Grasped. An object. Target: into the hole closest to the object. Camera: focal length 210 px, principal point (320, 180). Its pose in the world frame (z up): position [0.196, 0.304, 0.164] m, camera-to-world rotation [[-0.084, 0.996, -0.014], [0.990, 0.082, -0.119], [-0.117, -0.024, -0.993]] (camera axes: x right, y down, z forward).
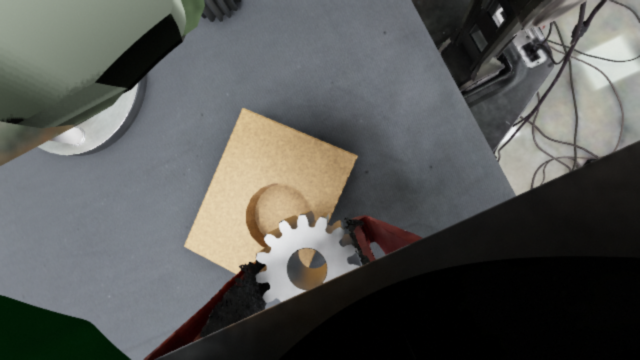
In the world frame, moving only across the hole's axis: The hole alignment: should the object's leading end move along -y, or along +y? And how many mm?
-y, 30.3 mm

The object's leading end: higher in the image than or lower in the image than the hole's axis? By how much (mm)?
Lower, 12.6 mm

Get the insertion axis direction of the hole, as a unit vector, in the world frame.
[0.00, 0.00, -1.00]

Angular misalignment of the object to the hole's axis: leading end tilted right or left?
Left

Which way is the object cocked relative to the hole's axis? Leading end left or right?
Left

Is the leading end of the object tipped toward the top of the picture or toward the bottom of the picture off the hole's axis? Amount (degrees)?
Down, 4°

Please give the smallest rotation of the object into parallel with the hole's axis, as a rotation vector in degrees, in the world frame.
[2, 4, 0]
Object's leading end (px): (313, 252)
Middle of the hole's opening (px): (277, 217)
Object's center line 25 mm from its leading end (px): (307, 268)
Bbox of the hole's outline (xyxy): [246, 183, 311, 250]
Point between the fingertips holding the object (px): (311, 251)
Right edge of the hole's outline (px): (311, 217)
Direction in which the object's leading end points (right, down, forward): [0.07, 0.09, 0.99]
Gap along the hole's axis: 32.1 mm
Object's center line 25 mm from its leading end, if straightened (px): (304, 273)
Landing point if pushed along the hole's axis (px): (320, 237)
